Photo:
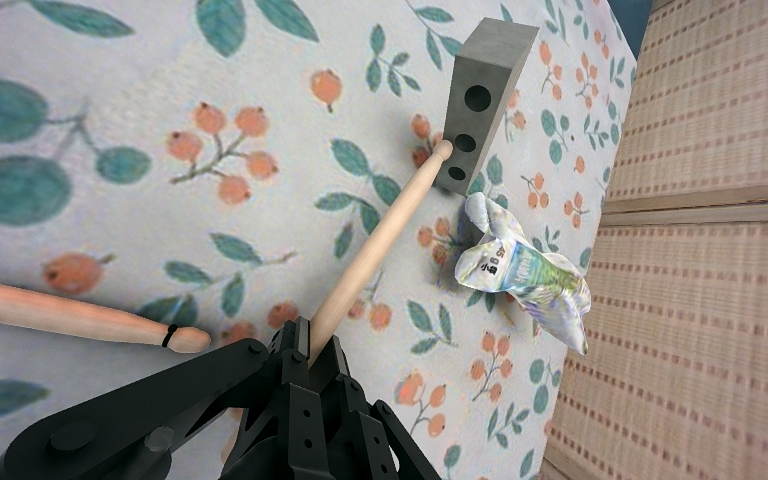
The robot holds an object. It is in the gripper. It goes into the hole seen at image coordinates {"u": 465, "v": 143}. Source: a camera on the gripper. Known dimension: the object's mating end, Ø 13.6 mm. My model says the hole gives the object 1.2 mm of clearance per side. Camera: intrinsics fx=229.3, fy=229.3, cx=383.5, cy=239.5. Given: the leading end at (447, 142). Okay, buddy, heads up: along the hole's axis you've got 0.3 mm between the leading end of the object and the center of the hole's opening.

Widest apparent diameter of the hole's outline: 22 px
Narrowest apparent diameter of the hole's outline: 17 px
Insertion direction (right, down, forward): [0.54, -0.80, 0.26]
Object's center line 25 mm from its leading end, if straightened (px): (431, 166)
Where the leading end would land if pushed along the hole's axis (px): (448, 142)
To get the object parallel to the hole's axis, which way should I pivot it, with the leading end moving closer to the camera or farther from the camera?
Farther
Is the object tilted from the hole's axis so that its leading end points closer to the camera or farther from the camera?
Closer
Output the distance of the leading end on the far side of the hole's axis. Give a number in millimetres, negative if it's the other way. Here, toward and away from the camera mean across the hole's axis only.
+8
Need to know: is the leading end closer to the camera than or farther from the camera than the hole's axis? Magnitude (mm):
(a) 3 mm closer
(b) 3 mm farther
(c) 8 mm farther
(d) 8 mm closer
c
